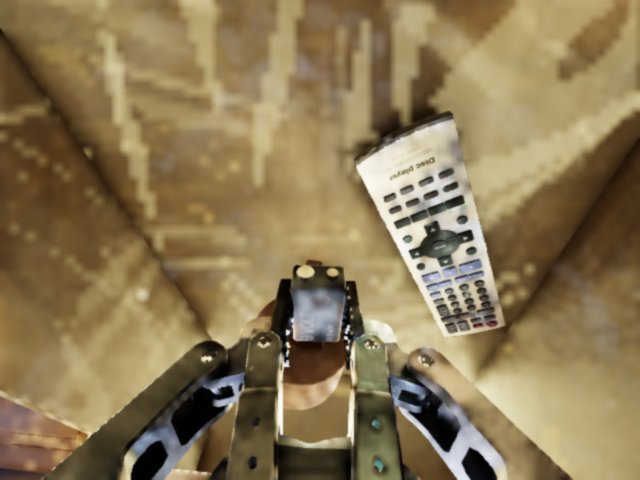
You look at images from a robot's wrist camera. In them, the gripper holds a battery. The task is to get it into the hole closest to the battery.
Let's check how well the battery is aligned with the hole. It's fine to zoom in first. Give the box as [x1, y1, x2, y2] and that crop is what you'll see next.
[250, 250, 400, 400]
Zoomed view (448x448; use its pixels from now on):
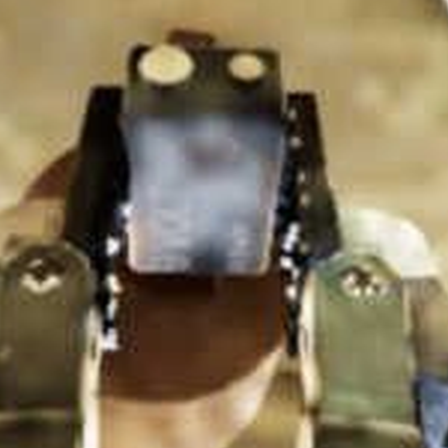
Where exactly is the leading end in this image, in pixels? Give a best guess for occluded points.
(198, 236)
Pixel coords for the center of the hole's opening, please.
(158, 244)
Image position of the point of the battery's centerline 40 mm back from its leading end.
(204, 99)
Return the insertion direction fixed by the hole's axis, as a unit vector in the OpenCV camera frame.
[-0.11, 0.75, 0.65]
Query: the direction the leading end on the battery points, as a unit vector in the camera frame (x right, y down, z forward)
[-0.03, 0.78, 0.63]
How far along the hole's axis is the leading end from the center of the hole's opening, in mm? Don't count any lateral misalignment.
8.5 mm
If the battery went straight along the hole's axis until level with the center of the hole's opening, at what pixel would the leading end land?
(194, 258)
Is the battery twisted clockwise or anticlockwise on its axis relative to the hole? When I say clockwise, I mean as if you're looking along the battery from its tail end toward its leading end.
Anticlockwise
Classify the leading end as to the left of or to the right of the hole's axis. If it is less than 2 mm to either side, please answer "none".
Right
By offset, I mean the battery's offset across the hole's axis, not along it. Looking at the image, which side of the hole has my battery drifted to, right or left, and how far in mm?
Right, 7.8 mm
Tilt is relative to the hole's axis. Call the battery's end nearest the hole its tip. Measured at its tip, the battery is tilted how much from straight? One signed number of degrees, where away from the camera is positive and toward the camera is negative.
-2°
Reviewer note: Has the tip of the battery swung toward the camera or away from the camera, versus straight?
The tip has swung 2° toward the camera.
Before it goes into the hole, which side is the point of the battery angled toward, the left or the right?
It's angled toward the right.
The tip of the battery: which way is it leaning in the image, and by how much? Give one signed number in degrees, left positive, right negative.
-5°
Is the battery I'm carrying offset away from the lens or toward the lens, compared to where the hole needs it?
It's offset toward the lens.
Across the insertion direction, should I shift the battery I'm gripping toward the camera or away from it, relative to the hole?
I should shift it away from the camera.
